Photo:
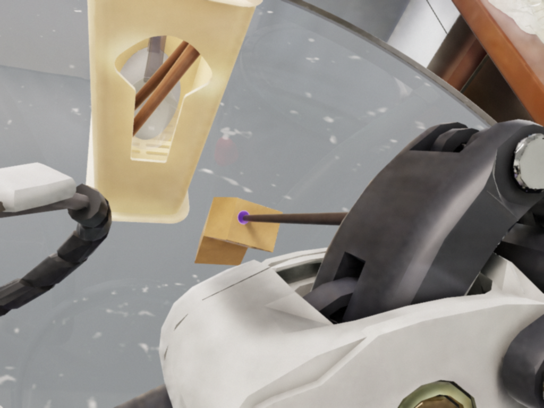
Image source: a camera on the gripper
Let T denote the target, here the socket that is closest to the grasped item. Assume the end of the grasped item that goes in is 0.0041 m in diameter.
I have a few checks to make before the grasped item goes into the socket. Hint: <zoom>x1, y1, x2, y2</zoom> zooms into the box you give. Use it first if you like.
<zoom>200, 160, 300, 260</zoom>
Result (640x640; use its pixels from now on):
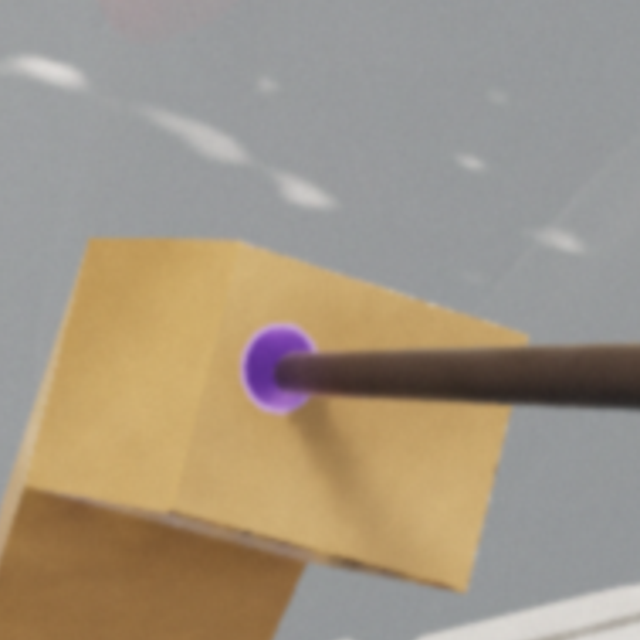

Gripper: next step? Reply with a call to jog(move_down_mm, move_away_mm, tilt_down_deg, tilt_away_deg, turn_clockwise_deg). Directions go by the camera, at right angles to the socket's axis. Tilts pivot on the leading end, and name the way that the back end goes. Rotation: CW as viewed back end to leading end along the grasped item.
jog(-0.4, -0.6, 3, -4, 0)

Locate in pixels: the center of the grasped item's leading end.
(287, 373)

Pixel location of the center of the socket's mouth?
(280, 368)

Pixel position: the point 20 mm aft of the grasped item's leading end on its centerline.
(422, 374)

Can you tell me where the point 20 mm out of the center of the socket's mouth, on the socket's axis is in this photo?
(400, 379)

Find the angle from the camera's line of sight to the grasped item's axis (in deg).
32

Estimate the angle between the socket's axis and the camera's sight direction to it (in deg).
28

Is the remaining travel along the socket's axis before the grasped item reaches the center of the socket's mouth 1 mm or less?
Yes

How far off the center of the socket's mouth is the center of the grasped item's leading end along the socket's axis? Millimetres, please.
0.1 mm

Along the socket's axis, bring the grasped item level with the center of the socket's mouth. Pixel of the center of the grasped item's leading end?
(286, 373)
